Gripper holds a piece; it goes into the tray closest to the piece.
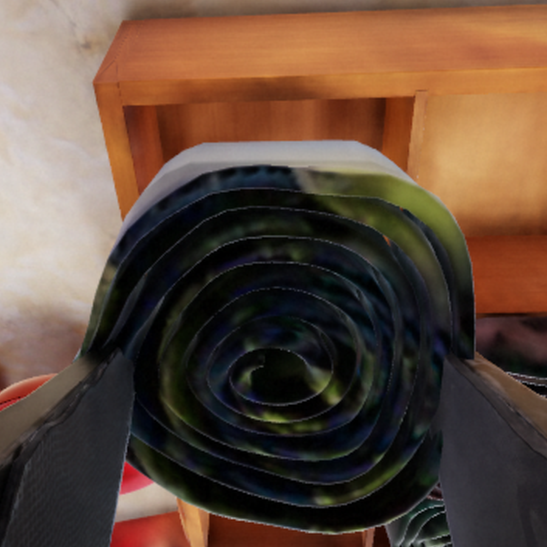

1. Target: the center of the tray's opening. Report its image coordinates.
(271, 222)
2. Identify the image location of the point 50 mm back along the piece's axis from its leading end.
(276, 349)
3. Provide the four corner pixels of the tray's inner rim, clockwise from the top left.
(121, 105), (416, 95), (390, 314), (161, 319)
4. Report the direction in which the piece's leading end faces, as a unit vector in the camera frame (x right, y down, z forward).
[0.04, -0.34, 0.94]
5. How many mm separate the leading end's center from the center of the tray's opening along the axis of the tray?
21 mm
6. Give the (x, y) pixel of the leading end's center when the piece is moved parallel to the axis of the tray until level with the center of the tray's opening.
(278, 232)
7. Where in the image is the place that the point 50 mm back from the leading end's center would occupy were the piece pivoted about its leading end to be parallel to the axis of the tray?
(280, 410)
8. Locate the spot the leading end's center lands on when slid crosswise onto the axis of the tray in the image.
(271, 264)
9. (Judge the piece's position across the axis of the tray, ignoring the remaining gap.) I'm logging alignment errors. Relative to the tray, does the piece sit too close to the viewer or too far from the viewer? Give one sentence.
It sits too far from the viewer.
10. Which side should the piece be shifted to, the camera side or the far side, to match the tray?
The camera side, 4 mm.
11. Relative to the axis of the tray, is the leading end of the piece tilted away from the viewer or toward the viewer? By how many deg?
Away, 20°
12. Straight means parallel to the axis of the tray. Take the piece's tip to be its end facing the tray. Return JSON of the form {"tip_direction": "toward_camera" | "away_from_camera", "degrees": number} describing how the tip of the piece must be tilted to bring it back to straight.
{"tip_direction": "toward_camera", "degrees": 20}
